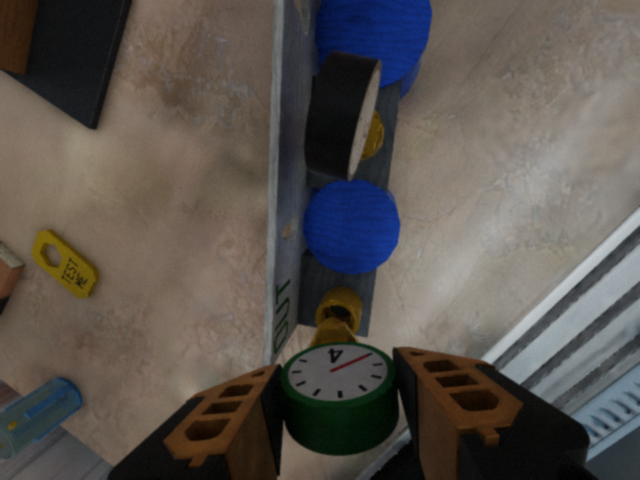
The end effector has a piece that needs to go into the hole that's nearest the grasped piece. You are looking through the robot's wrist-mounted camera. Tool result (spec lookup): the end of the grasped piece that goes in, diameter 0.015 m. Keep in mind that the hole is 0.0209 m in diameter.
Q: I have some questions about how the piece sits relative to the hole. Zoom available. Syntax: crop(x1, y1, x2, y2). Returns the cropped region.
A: crop(260, 280, 390, 410)
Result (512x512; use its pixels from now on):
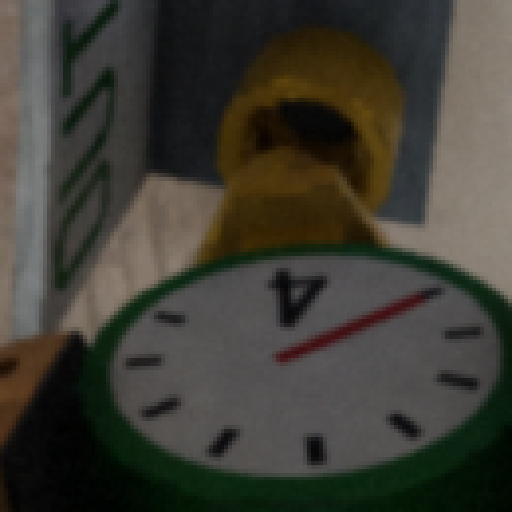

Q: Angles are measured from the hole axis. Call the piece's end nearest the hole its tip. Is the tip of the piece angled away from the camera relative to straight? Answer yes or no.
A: yes

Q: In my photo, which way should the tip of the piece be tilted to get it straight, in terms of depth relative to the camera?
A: Toward the camera

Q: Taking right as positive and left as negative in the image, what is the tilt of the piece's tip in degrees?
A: -11°

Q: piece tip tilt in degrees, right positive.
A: -11

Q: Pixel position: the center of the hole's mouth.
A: (302, 161)

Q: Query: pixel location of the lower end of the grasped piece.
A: (284, 187)

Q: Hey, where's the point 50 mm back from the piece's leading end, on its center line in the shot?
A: (304, 365)

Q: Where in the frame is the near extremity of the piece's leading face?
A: (297, 145)

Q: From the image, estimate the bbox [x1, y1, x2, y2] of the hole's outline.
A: [237, 100, 368, 221]

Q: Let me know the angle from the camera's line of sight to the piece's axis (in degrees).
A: 23°

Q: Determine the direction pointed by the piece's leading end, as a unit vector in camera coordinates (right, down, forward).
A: [0.00, -0.11, 0.99]

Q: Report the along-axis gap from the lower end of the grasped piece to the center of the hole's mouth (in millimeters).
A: 8 mm

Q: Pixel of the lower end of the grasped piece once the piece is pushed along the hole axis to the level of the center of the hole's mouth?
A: (293, 162)

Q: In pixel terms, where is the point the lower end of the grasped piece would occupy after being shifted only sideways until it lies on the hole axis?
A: (293, 186)
